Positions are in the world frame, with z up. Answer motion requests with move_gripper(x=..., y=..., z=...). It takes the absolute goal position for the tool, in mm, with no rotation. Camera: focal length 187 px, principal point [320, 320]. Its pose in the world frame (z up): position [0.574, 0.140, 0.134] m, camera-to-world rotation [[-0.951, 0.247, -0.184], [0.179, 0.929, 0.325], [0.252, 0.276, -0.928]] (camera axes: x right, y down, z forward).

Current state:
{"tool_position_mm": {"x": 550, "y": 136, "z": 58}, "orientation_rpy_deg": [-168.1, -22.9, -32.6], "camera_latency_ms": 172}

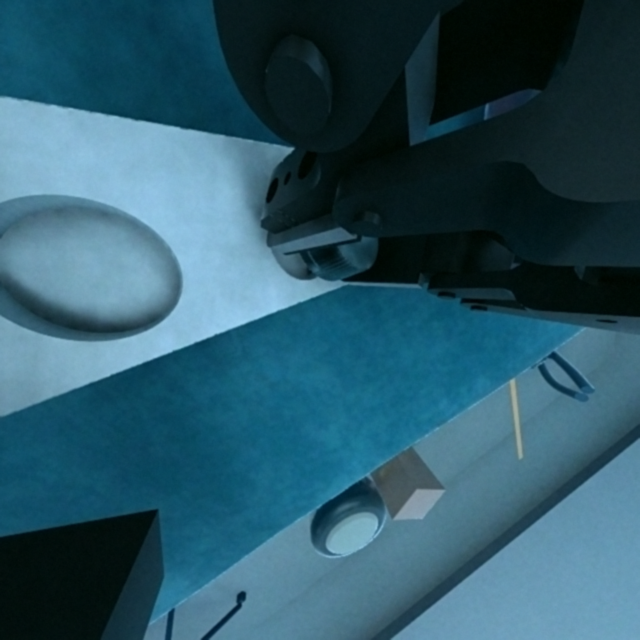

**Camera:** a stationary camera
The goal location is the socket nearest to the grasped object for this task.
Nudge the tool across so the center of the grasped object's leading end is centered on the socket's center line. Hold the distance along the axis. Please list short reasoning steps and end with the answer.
Now at {"x": 550, "y": 136, "z": 58}
Move by {"x": 4, "y": -3, "z": 2}
x: 550 + 4 = 554
y: 136 - 3 = 133
z: 58 + 2 = 60
=> move_gripper(x=554, y=133, z=60)

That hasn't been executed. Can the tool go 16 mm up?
move_gripper(x=550, y=136, z=74)
